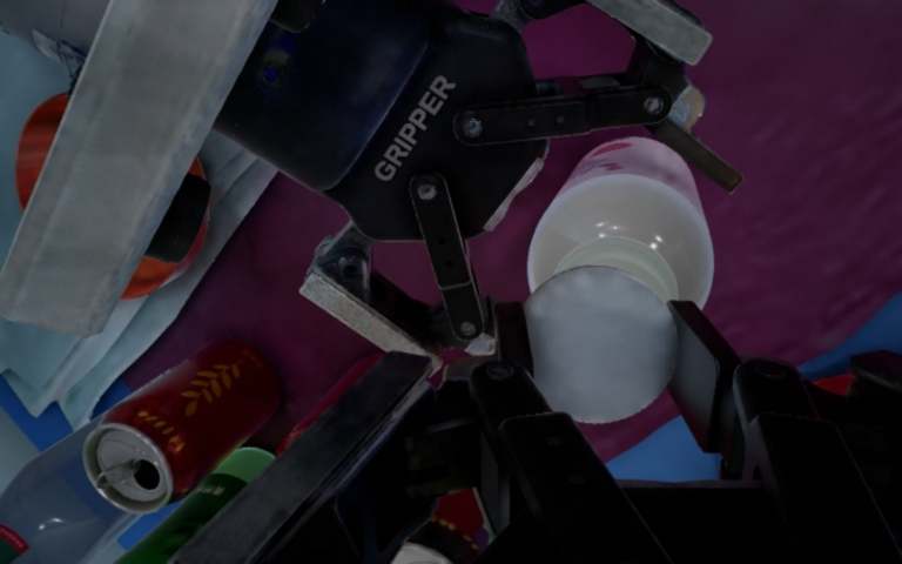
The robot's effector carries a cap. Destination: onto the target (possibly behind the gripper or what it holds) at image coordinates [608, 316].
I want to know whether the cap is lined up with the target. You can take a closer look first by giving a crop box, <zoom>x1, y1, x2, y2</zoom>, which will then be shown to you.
<zoom>490, 170, 780, 460</zoom>
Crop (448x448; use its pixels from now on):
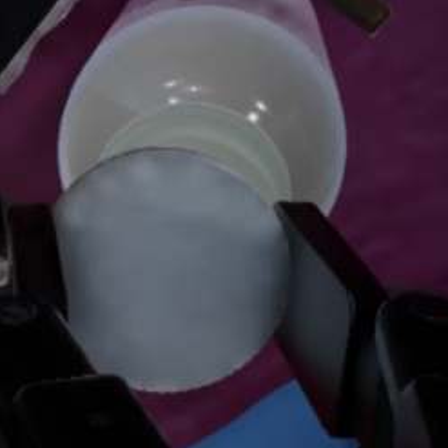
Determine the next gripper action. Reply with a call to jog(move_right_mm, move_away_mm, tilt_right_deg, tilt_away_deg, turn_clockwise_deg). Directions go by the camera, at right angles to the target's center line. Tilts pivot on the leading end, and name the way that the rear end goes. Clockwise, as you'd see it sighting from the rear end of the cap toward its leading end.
jog(3.9, 2.3, -11, 7, 0)
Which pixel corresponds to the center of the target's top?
(184, 225)
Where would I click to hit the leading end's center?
(156, 259)
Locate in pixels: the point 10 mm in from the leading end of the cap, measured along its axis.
(165, 277)
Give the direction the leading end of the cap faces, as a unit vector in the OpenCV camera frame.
[0.06, -0.21, 0.97]
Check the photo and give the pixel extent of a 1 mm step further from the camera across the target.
4.9
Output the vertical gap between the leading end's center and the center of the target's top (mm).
23.5
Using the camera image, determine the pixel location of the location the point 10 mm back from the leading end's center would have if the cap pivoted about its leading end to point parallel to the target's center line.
(152, 283)
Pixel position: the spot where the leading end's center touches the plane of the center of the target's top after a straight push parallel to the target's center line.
(165, 211)
